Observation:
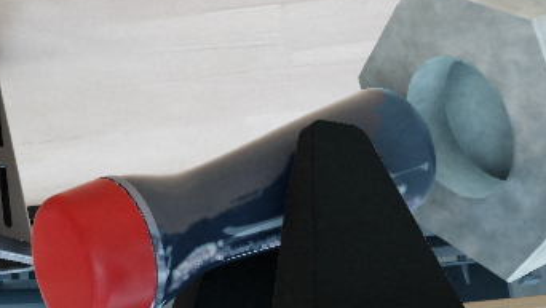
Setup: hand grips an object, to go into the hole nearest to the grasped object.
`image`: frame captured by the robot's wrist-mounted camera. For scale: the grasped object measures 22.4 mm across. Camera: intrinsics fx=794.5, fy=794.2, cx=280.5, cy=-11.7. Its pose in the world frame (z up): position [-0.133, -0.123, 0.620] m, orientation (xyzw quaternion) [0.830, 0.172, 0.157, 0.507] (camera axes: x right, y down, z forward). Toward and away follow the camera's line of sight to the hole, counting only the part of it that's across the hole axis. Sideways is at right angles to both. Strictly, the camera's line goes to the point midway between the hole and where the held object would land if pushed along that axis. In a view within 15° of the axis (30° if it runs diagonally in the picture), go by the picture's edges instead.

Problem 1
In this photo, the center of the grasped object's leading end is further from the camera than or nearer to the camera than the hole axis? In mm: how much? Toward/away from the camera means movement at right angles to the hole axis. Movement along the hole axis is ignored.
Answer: further, 8 mm
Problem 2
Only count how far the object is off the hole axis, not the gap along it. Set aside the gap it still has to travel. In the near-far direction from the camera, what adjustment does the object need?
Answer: Move it nearer the camera.
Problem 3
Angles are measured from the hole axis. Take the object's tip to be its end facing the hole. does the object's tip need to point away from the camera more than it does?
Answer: no
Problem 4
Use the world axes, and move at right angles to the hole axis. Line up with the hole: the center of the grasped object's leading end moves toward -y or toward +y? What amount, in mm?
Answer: +y, 8 mm
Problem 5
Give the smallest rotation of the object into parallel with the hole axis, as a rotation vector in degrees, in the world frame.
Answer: [3, -1, 10]
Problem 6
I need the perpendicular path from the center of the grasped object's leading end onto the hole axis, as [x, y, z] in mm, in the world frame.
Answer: [0.3, 8.2, 0.8]
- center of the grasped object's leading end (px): (386, 149)
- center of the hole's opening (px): (456, 126)
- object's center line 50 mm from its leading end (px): (149, 236)
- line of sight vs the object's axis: 43°
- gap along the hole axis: 10 mm
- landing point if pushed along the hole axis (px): (426, 135)
